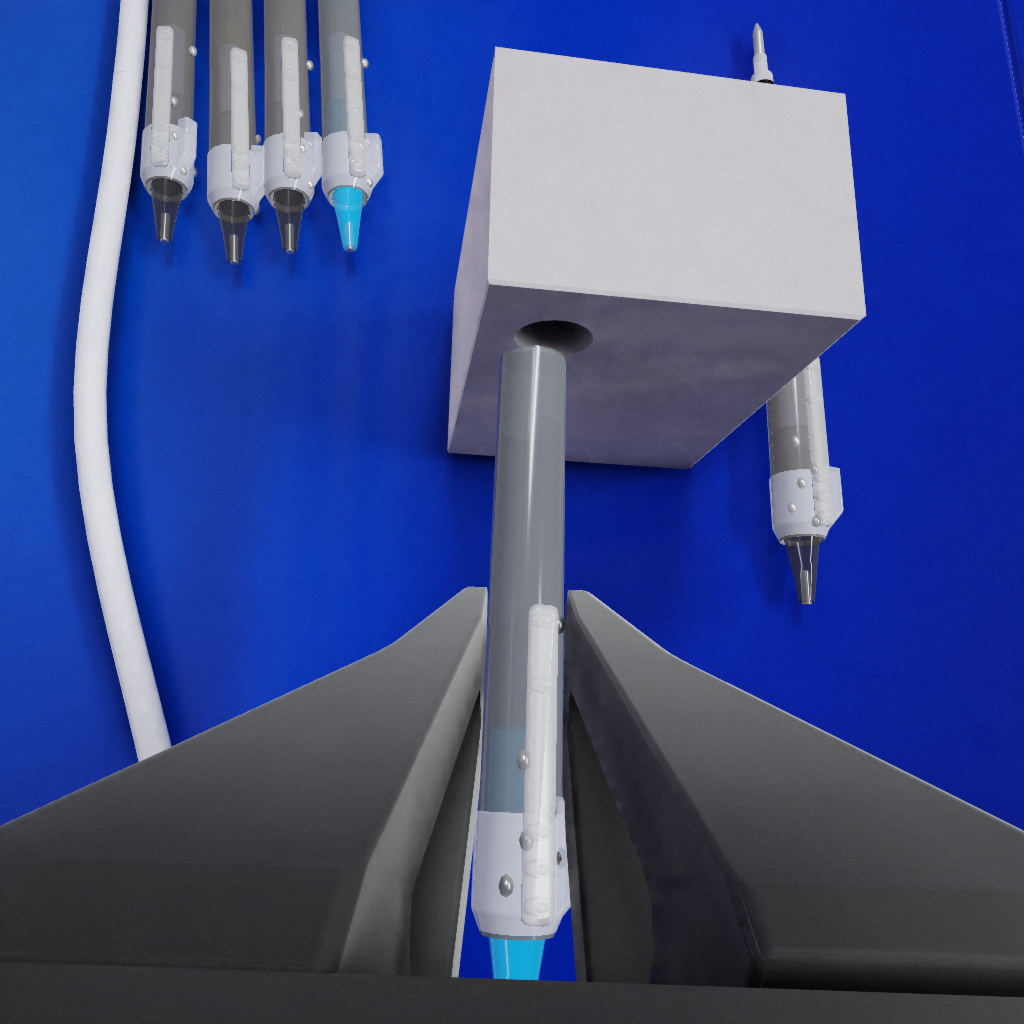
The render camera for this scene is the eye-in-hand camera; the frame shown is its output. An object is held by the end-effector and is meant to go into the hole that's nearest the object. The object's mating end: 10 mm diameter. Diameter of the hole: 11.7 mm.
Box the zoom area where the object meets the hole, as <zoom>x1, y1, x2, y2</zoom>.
<zoom>360, 310, 650, 600</zoom>
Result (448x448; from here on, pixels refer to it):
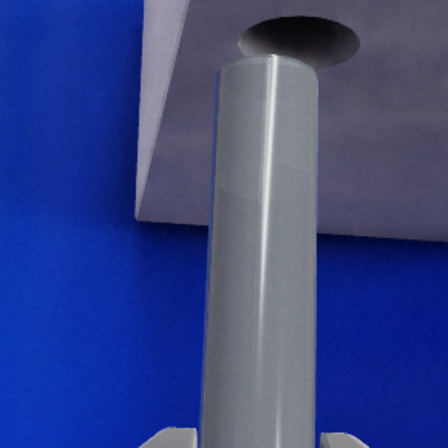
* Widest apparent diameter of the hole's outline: 121 px
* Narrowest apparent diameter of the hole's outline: 55 px
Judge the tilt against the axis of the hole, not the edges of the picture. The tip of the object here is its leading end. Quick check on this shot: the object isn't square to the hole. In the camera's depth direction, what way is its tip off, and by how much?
Away from the camera, 3°
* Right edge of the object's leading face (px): [318, 80]
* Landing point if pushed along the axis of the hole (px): [267, 47]
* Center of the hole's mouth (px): [298, 44]
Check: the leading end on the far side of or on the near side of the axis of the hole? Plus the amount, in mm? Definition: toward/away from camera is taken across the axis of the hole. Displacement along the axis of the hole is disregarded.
Far side, 0.5 mm
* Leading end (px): [266, 79]
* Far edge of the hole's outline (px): [297, 71]
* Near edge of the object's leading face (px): [266, 53]
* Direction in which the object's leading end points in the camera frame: [0.03, -0.95, 0.31]
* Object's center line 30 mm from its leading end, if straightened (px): [261, 383]
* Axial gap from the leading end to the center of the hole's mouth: 3.4 mm
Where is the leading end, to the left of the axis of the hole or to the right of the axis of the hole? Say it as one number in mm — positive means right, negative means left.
-3.1
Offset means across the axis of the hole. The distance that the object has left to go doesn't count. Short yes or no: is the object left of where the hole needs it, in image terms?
Yes
